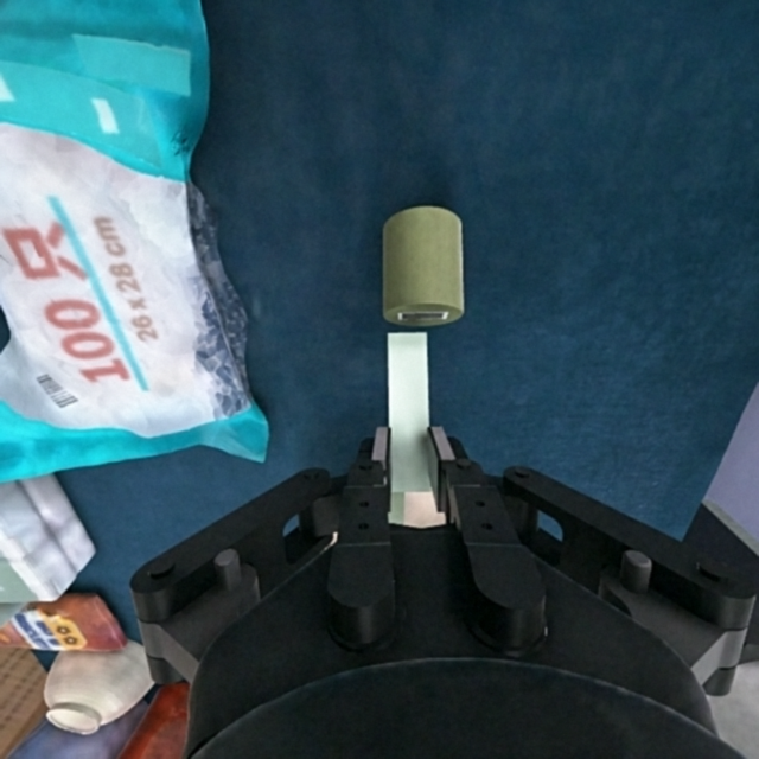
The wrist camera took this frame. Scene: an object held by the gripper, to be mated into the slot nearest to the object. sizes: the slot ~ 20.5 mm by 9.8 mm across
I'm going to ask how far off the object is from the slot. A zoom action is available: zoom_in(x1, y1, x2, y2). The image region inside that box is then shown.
zoom_in(320, 300, 500, 480)
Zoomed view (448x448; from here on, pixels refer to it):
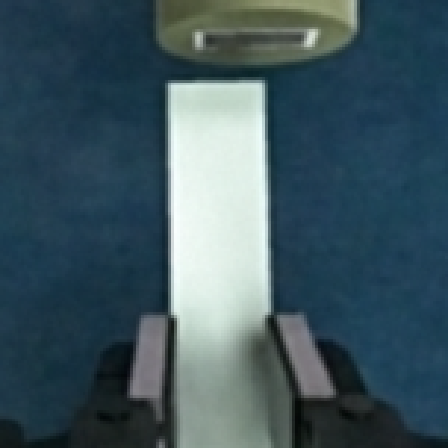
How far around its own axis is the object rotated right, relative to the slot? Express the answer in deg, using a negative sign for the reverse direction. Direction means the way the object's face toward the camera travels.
3
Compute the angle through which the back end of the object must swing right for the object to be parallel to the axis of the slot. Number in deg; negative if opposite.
-1
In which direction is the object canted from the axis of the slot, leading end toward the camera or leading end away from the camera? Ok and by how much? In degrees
0 degrees
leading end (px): (215, 86)
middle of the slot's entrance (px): (254, 39)
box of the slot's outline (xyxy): [203, 31, 309, 47]
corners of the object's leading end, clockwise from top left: (168, 82), (263, 80), (259, 90), (168, 92)
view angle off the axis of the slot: 73 degrees
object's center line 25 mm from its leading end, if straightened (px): (215, 209)
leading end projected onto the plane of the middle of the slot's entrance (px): (214, 44)
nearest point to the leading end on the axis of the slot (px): (255, 83)
